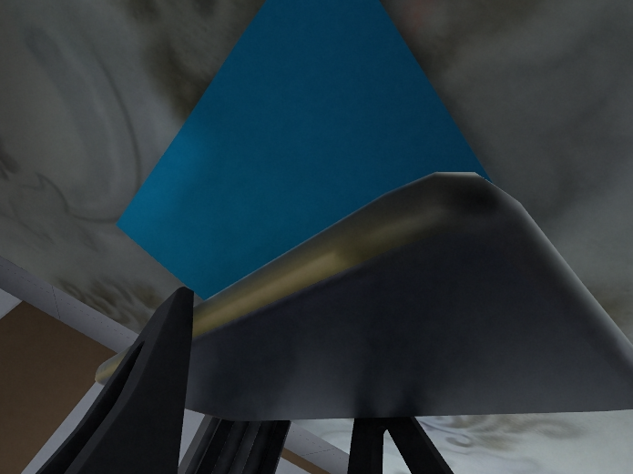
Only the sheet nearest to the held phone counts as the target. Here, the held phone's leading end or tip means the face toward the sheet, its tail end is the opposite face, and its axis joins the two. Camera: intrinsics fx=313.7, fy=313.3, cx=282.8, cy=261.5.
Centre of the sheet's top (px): [271, 235]
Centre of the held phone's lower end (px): [278, 364]
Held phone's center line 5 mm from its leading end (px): [276, 379]
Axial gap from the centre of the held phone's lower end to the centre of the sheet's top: 45 mm
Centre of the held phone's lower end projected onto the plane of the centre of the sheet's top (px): [313, 276]
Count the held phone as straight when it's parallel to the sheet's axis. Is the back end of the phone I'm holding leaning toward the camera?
No.
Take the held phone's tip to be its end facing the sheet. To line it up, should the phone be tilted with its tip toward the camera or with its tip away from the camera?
Tilt it 7° with its tip away from the camera.
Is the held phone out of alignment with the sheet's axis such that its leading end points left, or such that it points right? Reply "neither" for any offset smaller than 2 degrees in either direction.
Left
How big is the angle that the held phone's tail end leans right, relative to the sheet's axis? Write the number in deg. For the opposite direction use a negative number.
14
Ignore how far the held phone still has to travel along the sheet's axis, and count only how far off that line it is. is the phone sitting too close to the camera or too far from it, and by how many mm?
too far from the camera, 12 mm
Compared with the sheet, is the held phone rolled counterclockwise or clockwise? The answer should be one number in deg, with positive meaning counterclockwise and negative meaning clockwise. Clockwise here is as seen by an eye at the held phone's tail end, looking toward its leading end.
1
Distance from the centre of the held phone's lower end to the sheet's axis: 27 mm
